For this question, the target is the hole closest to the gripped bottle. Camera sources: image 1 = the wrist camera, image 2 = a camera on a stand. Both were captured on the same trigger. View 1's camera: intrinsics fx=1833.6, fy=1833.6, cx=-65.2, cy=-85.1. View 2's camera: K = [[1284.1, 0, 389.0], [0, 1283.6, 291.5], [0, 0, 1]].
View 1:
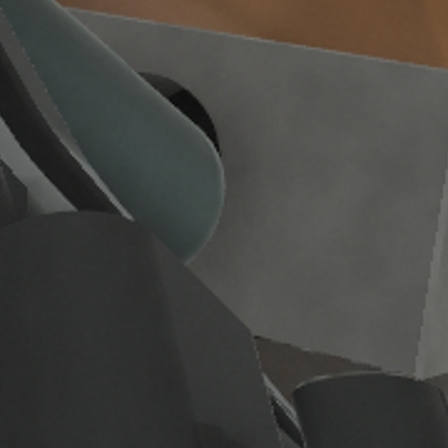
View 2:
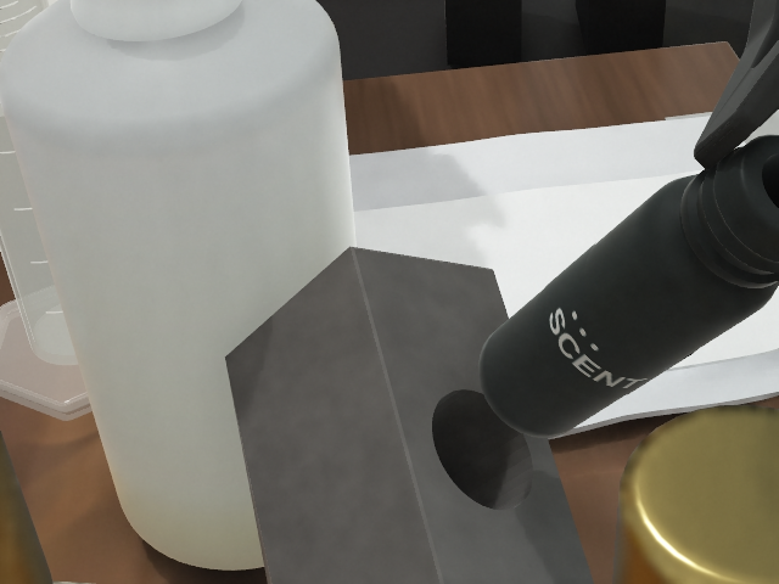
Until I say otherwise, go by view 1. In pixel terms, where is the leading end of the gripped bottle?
(145, 201)

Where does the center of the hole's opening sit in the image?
(135, 163)

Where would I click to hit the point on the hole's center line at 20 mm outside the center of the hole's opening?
(72, 159)

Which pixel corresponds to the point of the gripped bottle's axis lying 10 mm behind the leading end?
(111, 175)

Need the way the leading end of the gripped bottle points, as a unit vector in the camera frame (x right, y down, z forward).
[0.52, 0.45, 0.73]

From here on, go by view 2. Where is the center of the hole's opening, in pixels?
(483, 448)

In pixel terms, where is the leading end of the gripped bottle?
(531, 381)

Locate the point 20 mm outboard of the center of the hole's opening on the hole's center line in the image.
(553, 403)

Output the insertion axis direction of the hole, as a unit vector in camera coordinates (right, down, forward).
[-0.59, 0.49, 0.64]

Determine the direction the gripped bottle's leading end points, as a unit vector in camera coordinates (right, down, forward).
[-0.35, 0.39, 0.85]

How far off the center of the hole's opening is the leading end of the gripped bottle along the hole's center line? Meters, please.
0.0133 m

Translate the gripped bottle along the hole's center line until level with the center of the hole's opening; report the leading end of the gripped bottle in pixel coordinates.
(486, 410)

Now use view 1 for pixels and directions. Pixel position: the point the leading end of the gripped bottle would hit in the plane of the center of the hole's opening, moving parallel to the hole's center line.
(185, 202)

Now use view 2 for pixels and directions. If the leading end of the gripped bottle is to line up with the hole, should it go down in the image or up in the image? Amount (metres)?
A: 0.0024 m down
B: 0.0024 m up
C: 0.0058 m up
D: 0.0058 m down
D

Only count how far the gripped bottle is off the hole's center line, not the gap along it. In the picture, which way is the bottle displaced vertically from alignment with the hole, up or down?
Up

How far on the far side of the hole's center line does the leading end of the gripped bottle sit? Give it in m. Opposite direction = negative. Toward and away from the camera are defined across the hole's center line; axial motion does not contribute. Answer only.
0.0069

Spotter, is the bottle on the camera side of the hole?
No

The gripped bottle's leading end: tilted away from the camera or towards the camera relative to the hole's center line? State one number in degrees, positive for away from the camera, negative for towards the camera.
19

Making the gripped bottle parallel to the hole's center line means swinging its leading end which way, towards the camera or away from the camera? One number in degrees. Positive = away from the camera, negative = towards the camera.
-19
